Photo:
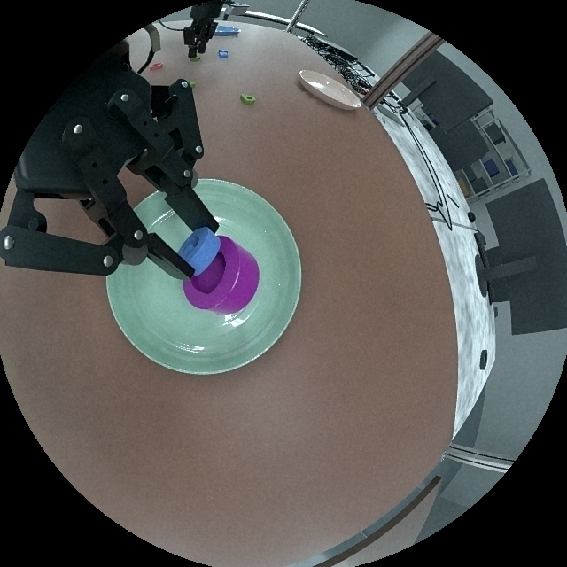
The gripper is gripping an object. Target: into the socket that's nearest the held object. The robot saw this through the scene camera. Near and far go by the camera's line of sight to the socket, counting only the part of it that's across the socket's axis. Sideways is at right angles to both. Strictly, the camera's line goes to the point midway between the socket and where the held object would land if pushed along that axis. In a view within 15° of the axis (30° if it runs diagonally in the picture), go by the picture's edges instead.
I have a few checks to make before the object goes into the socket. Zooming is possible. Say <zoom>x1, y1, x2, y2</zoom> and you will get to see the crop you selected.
<zoom>160, 190, 280, 310</zoom>
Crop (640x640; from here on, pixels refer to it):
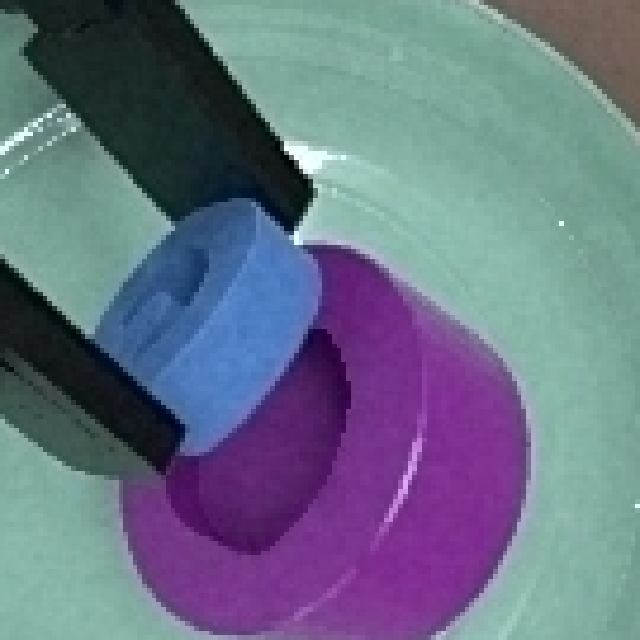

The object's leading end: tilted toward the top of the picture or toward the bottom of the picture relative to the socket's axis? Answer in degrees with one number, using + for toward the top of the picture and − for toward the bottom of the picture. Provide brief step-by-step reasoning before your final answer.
Leading end at (232, 350)
10 mm back along its center line: (176, 304)
If it were straight, that would be at (177, 321)
The difference has a component of 15.9 px toward the top of the picture
At about 8.28 px/mm, that's 15.9 / 8.28 = 1.9 mm
Its tail end leans asin(1.9 / 10) = 11° that way, so its leading end points toward the bottom of the picture
=> -11

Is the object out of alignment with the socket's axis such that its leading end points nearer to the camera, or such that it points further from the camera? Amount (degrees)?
14° nearer
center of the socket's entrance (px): (253, 429)
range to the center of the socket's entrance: 14.3 cm
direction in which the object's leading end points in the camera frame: [0.46, 0.49, 0.74]
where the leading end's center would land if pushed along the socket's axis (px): (270, 370)
